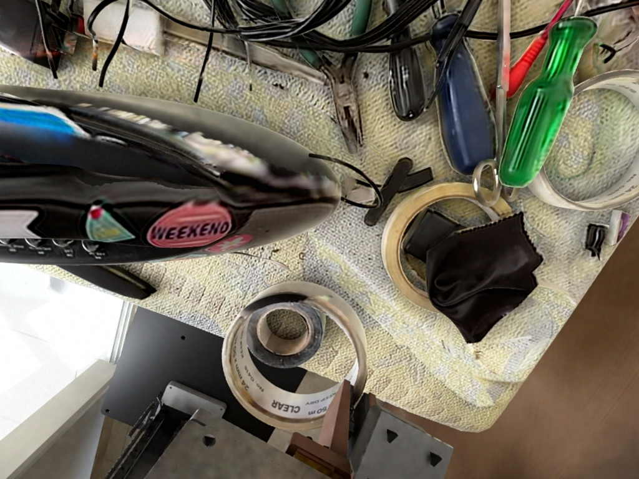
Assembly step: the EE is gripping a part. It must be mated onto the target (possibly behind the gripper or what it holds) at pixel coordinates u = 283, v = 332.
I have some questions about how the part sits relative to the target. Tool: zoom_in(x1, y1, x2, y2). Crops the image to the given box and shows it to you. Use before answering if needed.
zoom_in(180, 200, 430, 450)
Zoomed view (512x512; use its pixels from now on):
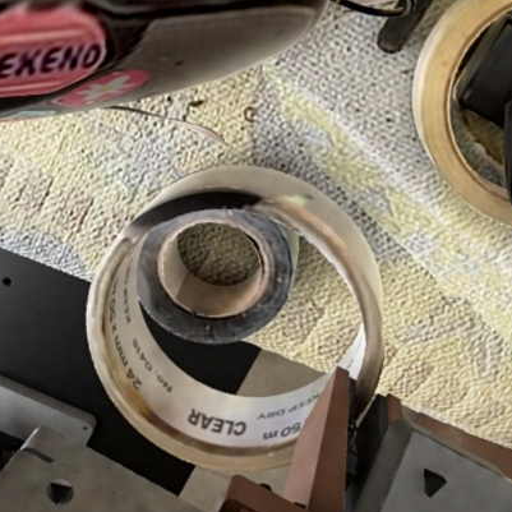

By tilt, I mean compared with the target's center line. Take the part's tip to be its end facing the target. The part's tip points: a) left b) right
b

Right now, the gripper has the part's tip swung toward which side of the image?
Right

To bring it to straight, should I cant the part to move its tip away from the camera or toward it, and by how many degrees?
Tip toward the camera, 5°

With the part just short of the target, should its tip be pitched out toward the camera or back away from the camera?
Out toward the camera

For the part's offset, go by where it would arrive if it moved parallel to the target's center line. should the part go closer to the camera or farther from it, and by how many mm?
farther from the camera, 15 mm

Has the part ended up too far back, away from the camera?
No

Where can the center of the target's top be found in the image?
(211, 269)

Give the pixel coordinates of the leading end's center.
(248, 290)

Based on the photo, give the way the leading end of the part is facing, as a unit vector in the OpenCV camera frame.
[0.12, -0.14, 0.98]

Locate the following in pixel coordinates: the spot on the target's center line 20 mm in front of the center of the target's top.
(203, 298)

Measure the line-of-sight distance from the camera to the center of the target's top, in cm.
26.1 cm

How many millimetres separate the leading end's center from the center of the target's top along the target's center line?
31 mm

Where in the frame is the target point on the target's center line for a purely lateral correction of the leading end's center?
(197, 316)

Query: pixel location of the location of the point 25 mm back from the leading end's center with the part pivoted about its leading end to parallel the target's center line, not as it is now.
(240, 336)

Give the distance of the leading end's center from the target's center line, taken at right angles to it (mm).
22 mm
